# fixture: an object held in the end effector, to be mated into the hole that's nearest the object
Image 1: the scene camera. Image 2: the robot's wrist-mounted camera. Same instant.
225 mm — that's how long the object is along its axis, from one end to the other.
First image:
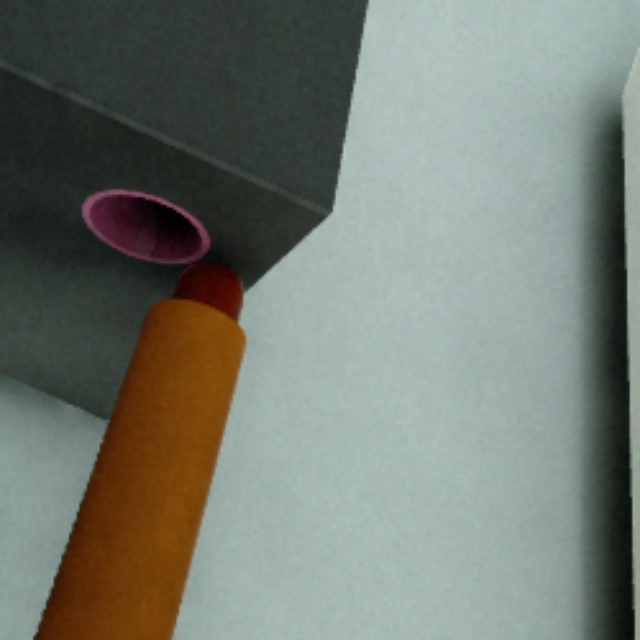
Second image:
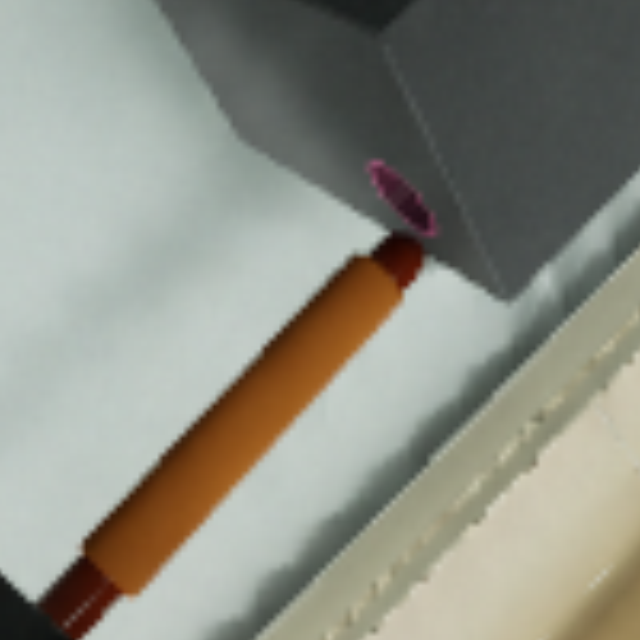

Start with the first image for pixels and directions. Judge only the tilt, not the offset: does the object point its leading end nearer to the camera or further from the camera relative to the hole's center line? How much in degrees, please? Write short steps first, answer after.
If it were straight, the object would be seen about 56° from end-on
It's seen about 48° from end-on
Its tail end leans 56 - 48 = 8° nearer to the camera, so its leading end points further from the camera
So: Further, 8 degrees
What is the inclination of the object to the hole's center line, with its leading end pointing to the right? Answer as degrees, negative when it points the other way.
3
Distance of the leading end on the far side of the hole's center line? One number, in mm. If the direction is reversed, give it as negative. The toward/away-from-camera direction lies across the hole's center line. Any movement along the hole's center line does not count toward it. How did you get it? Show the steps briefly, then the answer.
The first image: leading end at (215, 276), hole at (145, 228)
The second image: leading end at (413, 242), hole at (402, 198)
Let g be the gap along the axis, d the offset away from the first image's camera, and s the offset to the right in the first image
s ≈ 8.3 mm
In the first image it looks 2.7 mm out along the axis: 0.82 g + 0.58 d - 0.03 s = 2.7
In the second image it looks 5.2 mm across the axis (down is positive): -0.53 d + 0.85 s = 5.2
Solving: g = 1.1 mm, d = 3.5 mm
So: 3.5
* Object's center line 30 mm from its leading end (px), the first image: (138, 521)
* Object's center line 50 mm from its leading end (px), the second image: (159, 514)
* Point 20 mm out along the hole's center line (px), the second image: (295, 304)
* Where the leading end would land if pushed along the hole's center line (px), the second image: (418, 237)
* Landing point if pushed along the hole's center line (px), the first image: (217, 268)
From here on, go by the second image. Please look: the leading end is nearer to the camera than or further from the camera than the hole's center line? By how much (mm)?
Further, 7.5 mm
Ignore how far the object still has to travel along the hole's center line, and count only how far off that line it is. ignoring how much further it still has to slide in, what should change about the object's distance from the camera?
make it closer
